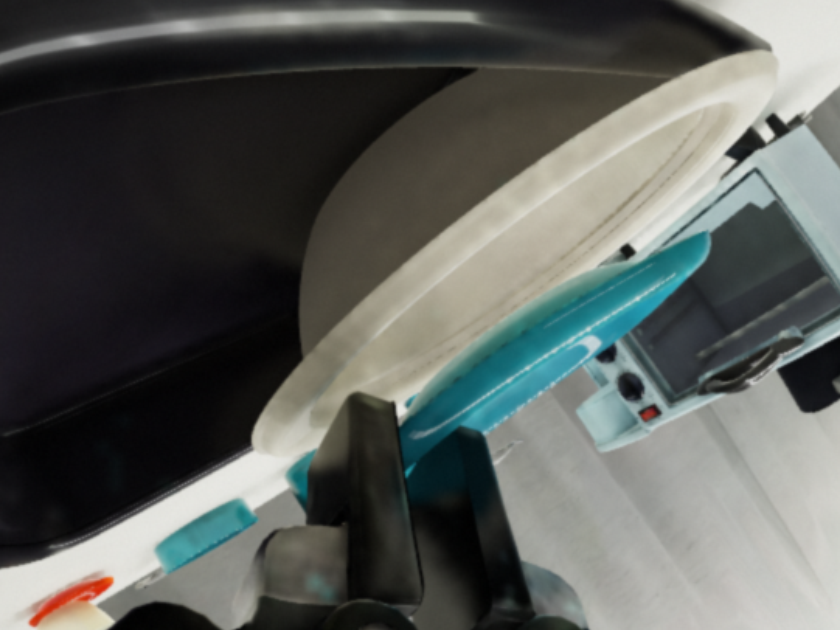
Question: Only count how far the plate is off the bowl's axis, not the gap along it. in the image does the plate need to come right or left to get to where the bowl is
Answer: right

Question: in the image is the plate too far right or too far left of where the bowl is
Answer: too far left

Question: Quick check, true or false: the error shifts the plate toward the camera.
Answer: True

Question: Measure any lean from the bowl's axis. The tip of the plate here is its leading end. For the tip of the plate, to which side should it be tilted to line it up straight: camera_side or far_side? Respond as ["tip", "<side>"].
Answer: ["tip", "camera_side"]

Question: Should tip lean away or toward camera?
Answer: toward
